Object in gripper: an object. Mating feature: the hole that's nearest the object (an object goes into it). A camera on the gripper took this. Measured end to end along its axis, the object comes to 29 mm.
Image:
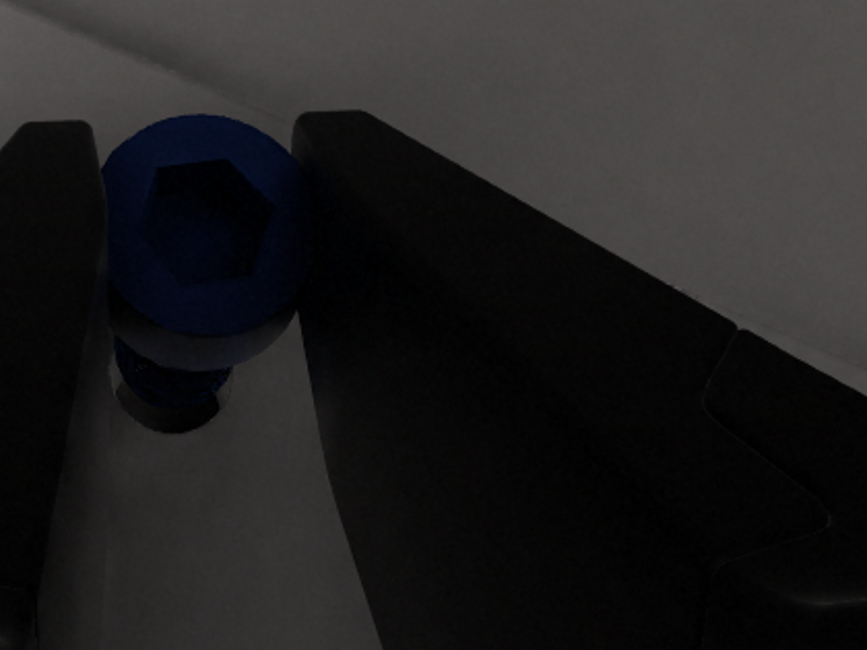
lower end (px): (173, 348)
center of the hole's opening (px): (171, 372)
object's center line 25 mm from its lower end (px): (200, 238)
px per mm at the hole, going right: 13.3

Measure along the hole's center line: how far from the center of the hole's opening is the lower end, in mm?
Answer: Unclear from nearly end-on: roughly 0 to 15 mm. A look from the side would settle it.
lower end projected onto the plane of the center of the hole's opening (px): (168, 392)

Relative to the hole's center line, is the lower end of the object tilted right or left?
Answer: left

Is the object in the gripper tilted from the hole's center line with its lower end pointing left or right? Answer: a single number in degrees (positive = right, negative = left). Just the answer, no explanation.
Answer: -2

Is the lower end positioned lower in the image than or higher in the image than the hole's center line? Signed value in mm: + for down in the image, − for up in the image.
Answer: 1.5
